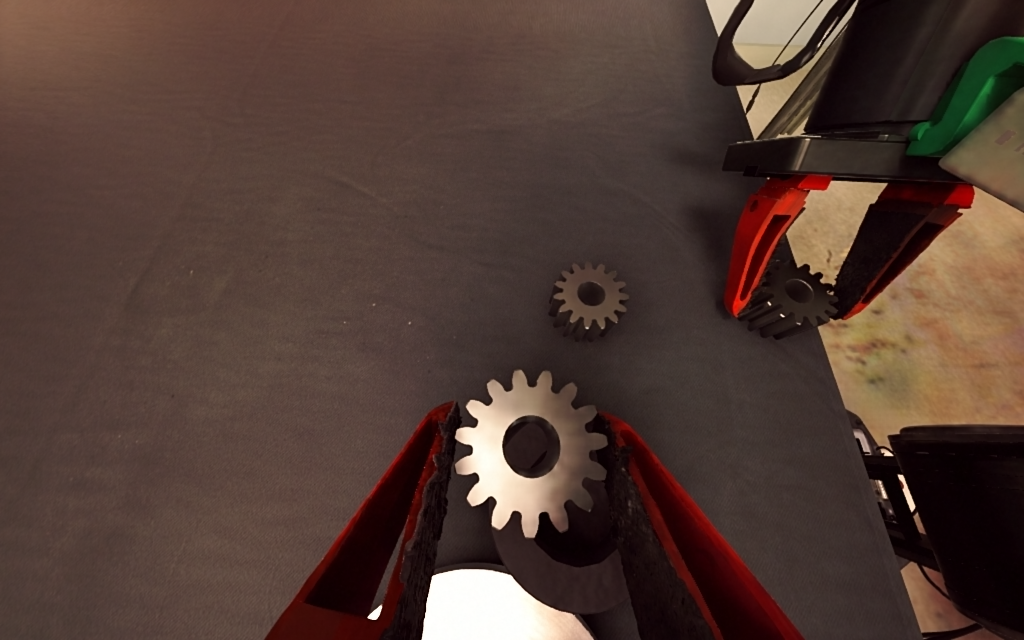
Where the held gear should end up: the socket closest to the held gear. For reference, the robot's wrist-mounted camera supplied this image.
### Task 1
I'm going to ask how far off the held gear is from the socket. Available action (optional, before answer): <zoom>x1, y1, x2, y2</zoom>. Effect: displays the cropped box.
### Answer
<zoom>340, 220, 760, 640</zoom>
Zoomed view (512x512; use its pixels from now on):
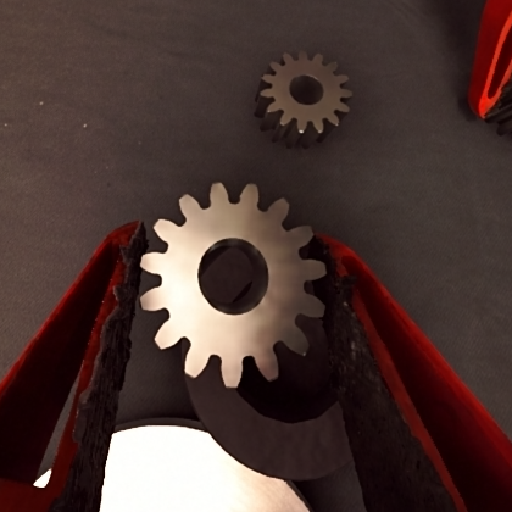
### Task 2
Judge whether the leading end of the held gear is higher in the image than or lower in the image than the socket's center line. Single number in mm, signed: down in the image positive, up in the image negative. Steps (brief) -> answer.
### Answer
Leading end at [226, 273], socket at [287, 342]
Gap along the axis ≈ 26.5 mm
Pushed straight in, it lands at [222, 272]
Its miss has a component of 70.4 px up in the image
Scale that way ≈ 3.27 px/mm
Offset = 70.4 / 3.27 = 21.5 mm
So: -21.5
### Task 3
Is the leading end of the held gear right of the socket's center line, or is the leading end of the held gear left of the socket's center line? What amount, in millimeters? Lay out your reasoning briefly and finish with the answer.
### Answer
Leading end at [226, 273], socket at [287, 342]
Gap along the axis ≈ 26.5 mm
Pushed straight in, it lands at [222, 272]
Its miss has a component of 61.8 px left
Scale that way ≈ 2.92 px/mm
Offset = 61.8 / 2.92 = 21.2 mm
So: 21.2 mm left
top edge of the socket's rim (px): [282, 271]
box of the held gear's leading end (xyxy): [153, 199, 300, 358]
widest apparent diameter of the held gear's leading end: 161 px
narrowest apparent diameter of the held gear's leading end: 147 px
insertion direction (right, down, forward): [-0.01, 0.37, 0.93]
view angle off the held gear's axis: 3°
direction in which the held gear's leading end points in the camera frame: [-0.01, 0.37, 0.93]
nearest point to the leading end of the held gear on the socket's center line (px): [308, 361]
